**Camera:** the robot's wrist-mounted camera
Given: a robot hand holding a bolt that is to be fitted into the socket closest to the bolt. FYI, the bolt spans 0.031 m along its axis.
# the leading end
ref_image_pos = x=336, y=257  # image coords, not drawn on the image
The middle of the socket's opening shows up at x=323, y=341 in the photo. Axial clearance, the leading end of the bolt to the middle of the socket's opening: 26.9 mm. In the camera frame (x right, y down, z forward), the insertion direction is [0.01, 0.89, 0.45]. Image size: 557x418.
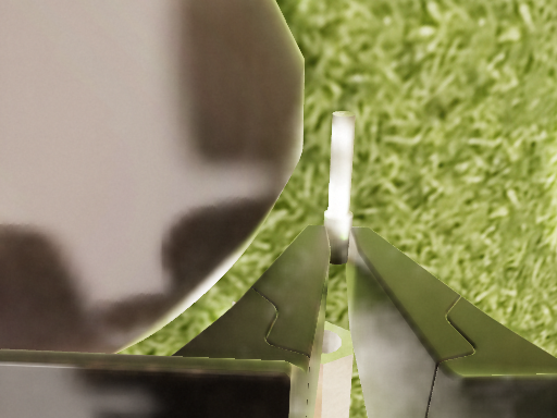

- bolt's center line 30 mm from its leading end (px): x=343, y=119
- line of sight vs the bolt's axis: 60°
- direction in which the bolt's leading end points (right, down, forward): [0.00, 0.91, 0.42]
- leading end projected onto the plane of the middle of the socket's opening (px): x=331, y=354
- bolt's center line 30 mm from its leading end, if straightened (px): x=342, y=121

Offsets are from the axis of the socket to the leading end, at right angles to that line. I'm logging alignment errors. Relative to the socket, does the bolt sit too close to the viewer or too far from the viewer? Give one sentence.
It sits too close to the viewer.

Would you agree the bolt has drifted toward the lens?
Yes

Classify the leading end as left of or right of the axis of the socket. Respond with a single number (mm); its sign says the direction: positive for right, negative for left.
2.0

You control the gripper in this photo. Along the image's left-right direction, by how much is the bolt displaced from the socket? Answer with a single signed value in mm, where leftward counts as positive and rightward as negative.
-2.0 mm

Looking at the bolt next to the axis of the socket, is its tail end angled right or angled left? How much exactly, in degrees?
0°

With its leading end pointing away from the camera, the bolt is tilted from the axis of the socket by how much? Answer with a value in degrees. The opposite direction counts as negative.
-2

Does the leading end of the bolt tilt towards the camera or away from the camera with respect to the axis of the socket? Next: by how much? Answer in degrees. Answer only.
towards, 2°
